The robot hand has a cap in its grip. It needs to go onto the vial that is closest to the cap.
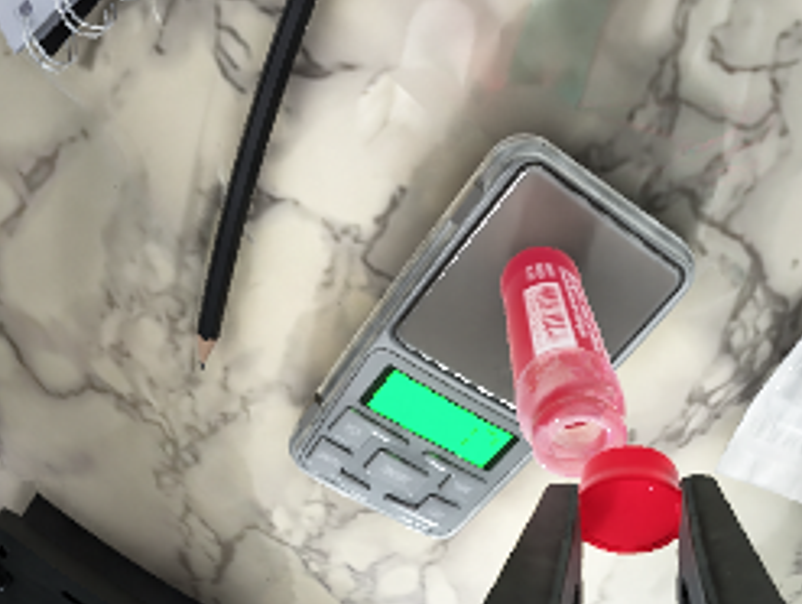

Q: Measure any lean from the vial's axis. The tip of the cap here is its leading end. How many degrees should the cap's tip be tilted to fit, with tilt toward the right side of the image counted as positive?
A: -12°
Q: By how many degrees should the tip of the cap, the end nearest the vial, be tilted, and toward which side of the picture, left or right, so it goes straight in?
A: 12° to the left
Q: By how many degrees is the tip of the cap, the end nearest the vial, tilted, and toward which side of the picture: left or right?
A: 12° to the right
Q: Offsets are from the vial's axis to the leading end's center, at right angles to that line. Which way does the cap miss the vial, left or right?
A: right
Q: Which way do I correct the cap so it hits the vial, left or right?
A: left
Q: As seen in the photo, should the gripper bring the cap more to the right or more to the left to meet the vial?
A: It should bring it more to the left.
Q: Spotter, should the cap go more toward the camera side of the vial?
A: Yes
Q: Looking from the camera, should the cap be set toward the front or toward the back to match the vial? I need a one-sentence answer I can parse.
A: It should be set toward the front.
